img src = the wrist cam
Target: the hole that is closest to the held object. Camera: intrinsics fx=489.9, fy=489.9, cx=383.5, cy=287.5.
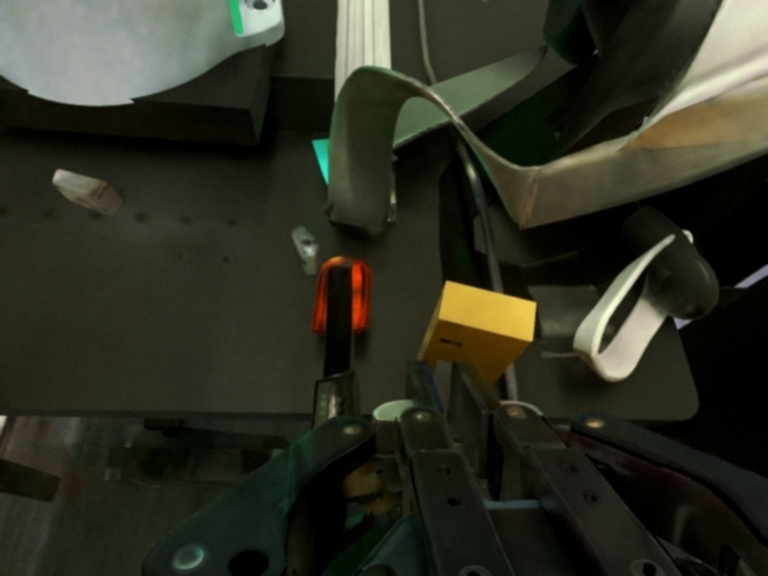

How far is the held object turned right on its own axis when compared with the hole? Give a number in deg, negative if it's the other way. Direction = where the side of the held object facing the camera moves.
+2

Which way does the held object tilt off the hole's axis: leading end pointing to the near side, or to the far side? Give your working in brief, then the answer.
If it were straight, the held object would be seen about 68° from end-on
It's seen about 85° from end-on
Its back end leans 85 - 68 = 17° to the far side, so its leading end points to the near side
=> near side

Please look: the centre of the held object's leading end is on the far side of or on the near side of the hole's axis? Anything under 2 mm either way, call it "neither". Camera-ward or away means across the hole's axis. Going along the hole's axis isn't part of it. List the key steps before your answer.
Leading end at [446, 361], hole at [451, 342]
Gap along the axis ≈ 15.6 mm
Pushed straight in, it lands at [453, 323]
Its miss has a component of 19.1 px to the near side
Scale that way ≈ 1.09 px/mm
Offset = 19.1 / 1.09 = 17.5 mm
=> near side
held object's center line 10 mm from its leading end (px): [441, 388]
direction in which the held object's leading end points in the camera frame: [0.22, -0.95, 0.21]
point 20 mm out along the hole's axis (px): [442, 388]
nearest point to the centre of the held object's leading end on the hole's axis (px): [444, 378]
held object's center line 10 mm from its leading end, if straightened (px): [441, 387]
